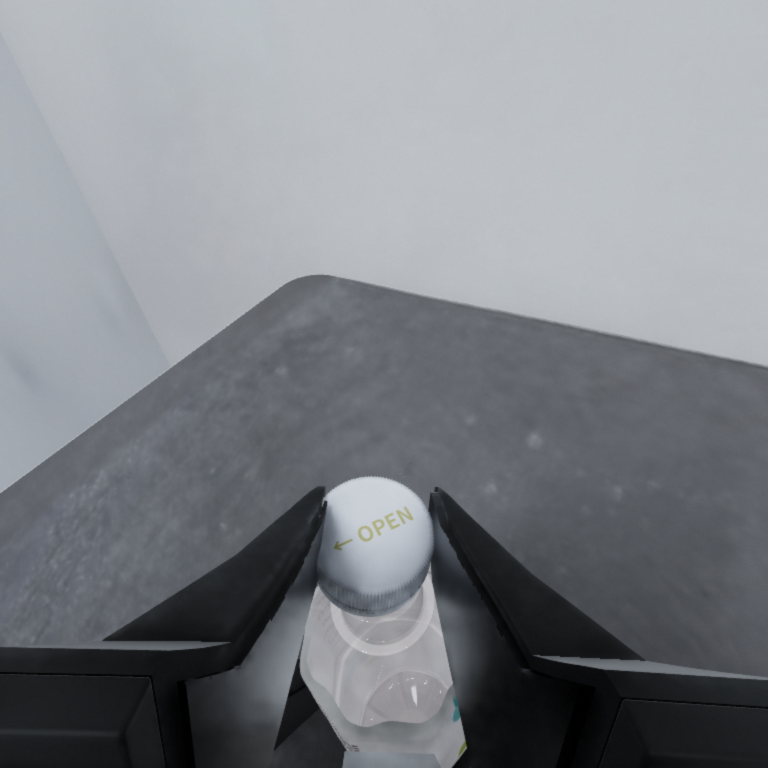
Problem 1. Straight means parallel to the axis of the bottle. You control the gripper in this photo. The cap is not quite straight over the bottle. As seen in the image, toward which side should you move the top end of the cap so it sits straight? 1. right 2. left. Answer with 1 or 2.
2

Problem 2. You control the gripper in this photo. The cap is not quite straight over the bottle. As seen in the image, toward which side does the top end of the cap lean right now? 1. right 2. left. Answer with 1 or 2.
1

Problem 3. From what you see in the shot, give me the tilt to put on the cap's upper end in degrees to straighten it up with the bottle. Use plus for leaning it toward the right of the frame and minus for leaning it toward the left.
-8°

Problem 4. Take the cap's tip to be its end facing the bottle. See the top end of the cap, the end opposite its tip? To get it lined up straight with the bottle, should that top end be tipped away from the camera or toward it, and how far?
Away from the camera, 6 degrees.

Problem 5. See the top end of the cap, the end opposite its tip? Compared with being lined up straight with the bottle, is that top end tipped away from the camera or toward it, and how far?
Toward the camera, 6 degrees.

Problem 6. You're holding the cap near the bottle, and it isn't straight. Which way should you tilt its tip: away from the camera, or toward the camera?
toward

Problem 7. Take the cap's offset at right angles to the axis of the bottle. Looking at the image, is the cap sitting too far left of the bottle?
Yes
